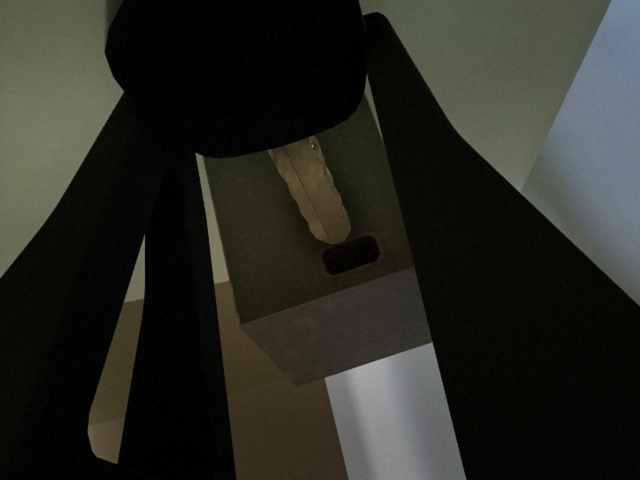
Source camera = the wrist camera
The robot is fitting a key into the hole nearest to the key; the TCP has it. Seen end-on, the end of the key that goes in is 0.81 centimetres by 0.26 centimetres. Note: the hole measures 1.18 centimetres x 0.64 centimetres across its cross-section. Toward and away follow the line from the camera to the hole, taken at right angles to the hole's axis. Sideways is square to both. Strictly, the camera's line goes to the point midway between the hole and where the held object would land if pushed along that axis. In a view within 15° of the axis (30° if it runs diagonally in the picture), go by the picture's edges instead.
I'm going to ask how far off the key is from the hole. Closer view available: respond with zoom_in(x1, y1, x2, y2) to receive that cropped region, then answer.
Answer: zoom_in(280, 140, 430, 290)
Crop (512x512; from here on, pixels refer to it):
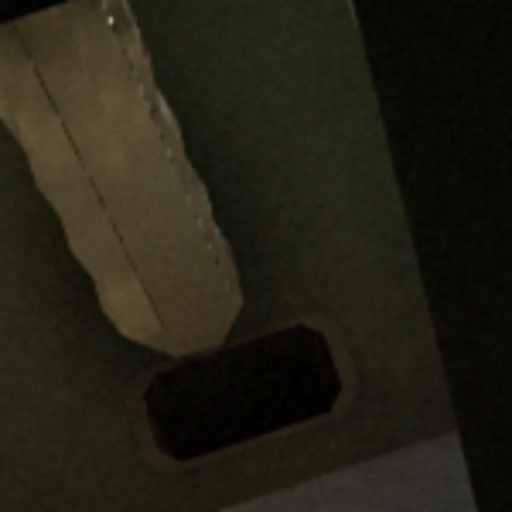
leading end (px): (196, 340)
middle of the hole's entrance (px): (241, 392)
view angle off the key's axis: 31°
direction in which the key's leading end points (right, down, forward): [0.24, 0.47, 0.85]
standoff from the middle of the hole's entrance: 5 mm
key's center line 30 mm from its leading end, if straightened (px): (68, 71)
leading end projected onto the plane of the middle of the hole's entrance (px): (212, 374)

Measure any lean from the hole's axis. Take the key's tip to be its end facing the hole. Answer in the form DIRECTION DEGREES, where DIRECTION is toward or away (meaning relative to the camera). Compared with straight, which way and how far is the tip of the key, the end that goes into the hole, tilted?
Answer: toward 2

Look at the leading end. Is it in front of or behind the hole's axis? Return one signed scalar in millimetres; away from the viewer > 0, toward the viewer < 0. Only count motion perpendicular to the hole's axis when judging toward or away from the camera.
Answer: 2

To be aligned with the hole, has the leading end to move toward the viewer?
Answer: yes

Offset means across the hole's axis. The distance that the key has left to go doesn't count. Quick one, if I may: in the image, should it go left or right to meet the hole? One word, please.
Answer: right

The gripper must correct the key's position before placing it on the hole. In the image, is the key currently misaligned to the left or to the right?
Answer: To the left

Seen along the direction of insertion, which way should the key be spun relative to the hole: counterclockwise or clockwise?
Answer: It should be spun counterclockwise.
